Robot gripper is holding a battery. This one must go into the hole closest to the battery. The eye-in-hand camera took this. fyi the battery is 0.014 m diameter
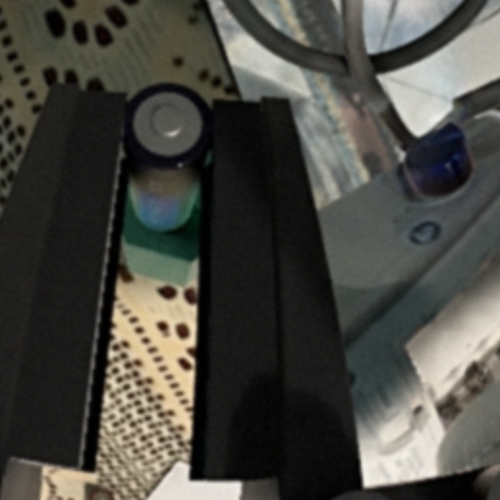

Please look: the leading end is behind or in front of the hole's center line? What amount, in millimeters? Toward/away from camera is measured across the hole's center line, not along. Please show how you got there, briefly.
Leading end at (162, 202), hole at (175, 198)
Gap along the axis ≈ 1.3 mm
Pushed straight in, it lands at (162, 204)
Its miss has a component of 7.6 px toward the viewer
Scale that way ≈ 3.88 px/mm
Offset = 7.6 / 3.88 = 2.0 mm
Answer: 2.0 mm in front

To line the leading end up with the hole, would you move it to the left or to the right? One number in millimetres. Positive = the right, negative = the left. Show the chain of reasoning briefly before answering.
Leading end at (162, 202), hole at (175, 198)
Gap along the axis ≈ 1.3 mm
Pushed straight in, it lands at (162, 204)
Its miss has a component of 11.7 px to the left
Scale that way ≈ 4.17 px/mm
Offset = 11.7 / 4.17 = 2.8 mm
Answer: +2.8

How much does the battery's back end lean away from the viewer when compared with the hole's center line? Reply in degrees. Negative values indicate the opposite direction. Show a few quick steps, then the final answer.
If it were straight, the battery would be seen about 21° from end-on
It's seen about 14° from end-on
Its back end leans 21 - 14 = 7° toward the viewer, so its leading end points away from the viewer
Answer: -7

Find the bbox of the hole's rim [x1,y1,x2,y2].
[136, 163, 213, 234]

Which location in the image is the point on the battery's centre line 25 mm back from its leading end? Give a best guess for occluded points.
(164, 171)

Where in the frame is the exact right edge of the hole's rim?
(213, 201)

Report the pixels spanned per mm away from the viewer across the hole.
3.9

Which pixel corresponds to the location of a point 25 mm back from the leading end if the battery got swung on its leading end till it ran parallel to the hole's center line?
(165, 157)
